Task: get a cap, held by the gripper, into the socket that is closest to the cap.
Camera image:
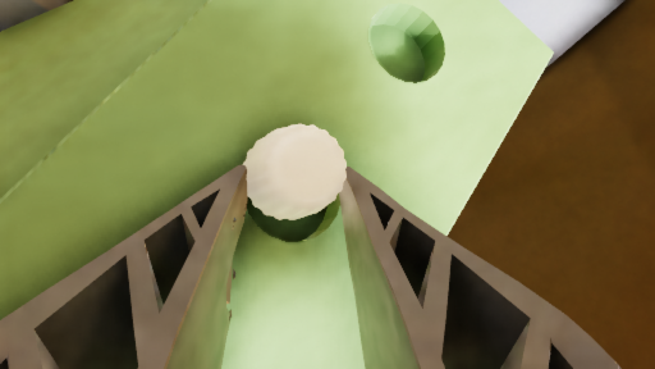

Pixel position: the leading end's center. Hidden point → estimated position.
(287, 175)

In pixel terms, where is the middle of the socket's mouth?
(294, 191)

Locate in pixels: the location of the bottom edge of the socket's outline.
(293, 242)

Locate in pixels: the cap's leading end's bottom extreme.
(285, 220)

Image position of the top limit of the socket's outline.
(294, 143)

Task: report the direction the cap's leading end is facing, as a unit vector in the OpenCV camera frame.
[-0.31, 0.07, 0.95]

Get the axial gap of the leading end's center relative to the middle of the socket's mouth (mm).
1.2 mm

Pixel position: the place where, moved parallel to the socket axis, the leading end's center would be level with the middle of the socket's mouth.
(285, 176)

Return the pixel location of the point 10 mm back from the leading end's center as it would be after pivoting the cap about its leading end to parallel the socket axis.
(301, 161)

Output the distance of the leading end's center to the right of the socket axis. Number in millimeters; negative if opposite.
-1.6

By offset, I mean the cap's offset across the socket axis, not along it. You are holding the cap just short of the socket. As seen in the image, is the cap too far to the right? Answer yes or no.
No

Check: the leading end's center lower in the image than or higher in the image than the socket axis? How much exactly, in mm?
higher, 2.6 mm

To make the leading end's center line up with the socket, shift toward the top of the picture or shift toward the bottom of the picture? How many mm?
down, 2.6 mm

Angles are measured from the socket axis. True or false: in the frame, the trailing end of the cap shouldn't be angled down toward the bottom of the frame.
True

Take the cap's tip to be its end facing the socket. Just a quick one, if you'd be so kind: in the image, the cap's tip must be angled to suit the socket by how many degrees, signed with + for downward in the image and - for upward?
+6°
